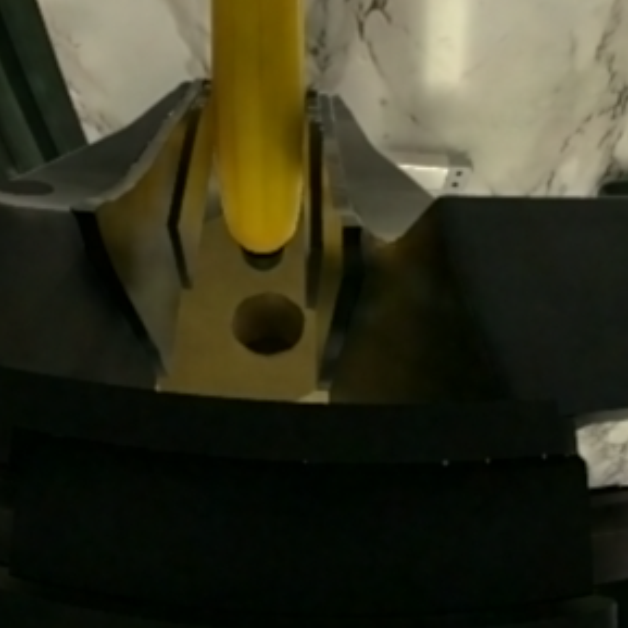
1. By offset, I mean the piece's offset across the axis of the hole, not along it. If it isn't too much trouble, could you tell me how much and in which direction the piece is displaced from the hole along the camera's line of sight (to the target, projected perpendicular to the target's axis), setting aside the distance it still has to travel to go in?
3.3 mm away from the camera
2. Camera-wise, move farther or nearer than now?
Nearer
